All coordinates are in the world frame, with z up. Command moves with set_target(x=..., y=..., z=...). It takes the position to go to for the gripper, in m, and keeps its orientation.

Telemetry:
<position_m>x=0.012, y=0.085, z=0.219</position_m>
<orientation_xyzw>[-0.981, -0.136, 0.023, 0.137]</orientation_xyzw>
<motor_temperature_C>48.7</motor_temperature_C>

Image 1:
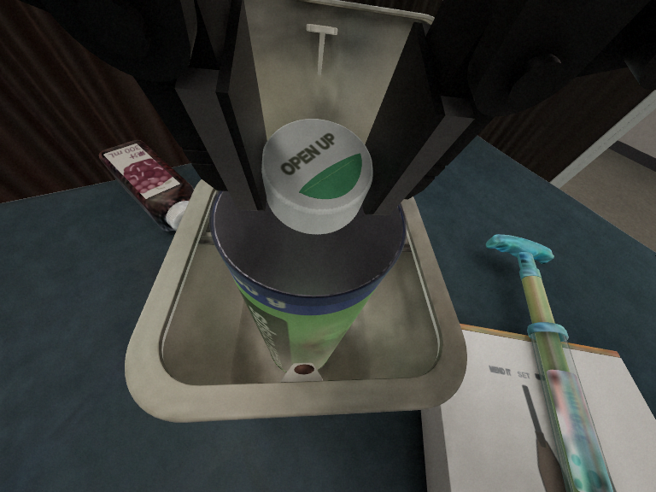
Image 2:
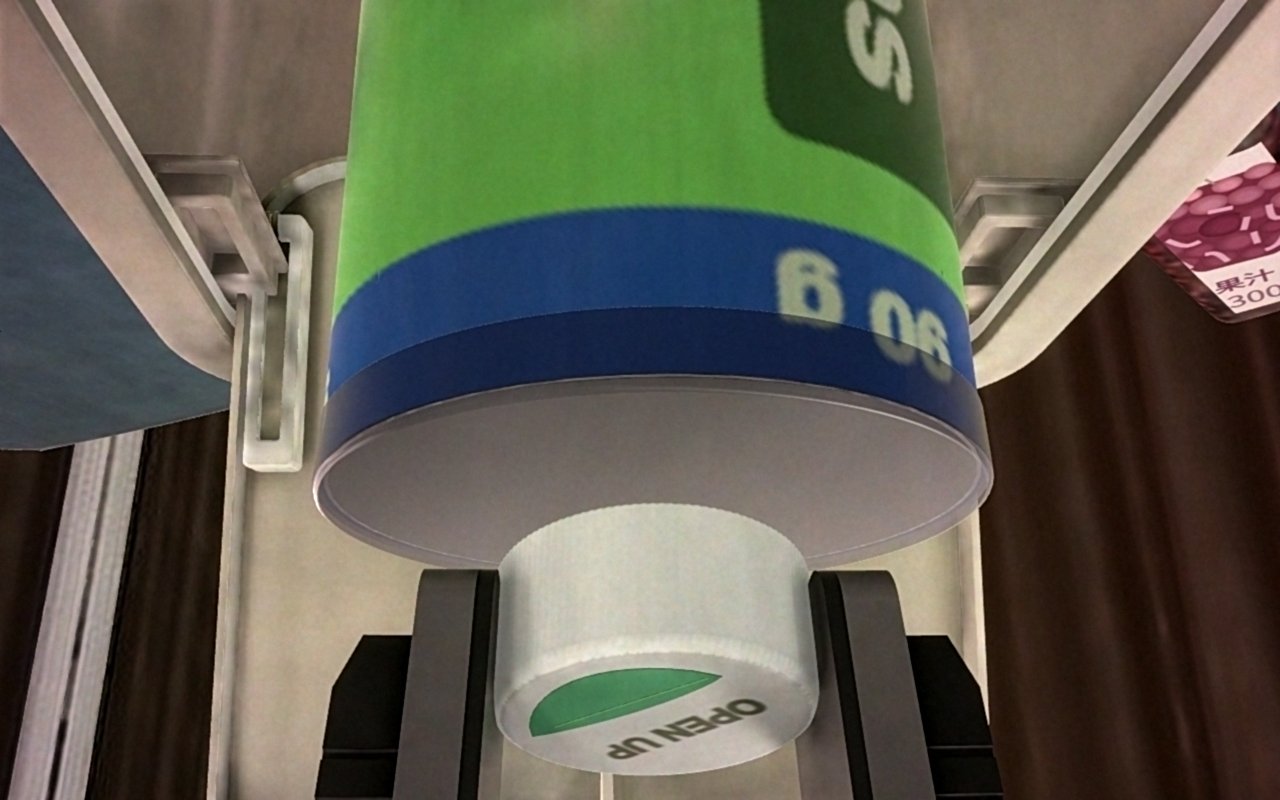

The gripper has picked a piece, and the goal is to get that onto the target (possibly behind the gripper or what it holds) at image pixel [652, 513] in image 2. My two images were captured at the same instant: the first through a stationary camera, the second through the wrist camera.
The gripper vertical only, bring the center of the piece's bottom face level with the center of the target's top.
set_target(x=0.012, y=0.085, z=0.212)

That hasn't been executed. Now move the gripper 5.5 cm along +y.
set_target(x=0.012, y=0.140, z=0.219)
